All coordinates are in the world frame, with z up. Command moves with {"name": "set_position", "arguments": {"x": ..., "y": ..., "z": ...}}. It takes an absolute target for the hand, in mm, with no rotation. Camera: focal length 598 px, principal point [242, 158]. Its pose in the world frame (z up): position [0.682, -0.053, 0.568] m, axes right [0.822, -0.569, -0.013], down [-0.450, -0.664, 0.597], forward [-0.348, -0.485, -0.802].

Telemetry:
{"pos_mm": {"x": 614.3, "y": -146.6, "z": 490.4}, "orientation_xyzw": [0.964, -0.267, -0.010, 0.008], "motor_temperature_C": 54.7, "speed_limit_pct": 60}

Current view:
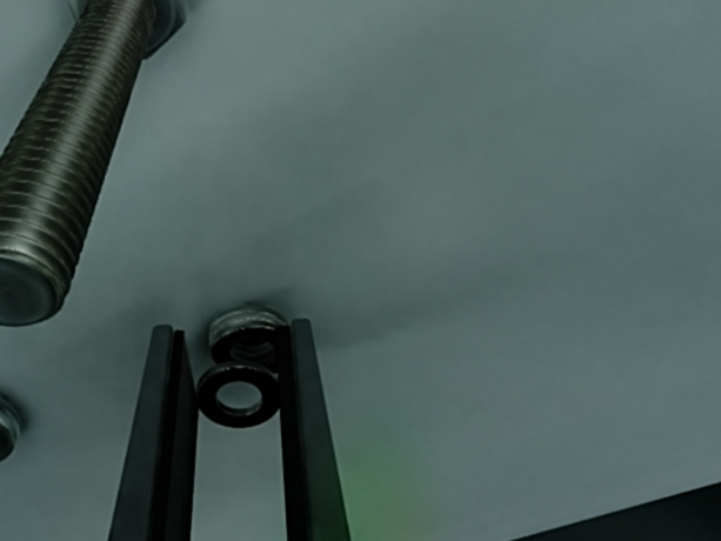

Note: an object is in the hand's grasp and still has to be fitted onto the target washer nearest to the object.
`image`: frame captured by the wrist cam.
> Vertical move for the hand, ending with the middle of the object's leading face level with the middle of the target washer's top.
{"name": "set_position", "arguments": {"x": 614.3, "y": -146.6, "z": 485.3}}

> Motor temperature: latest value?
54.7 C
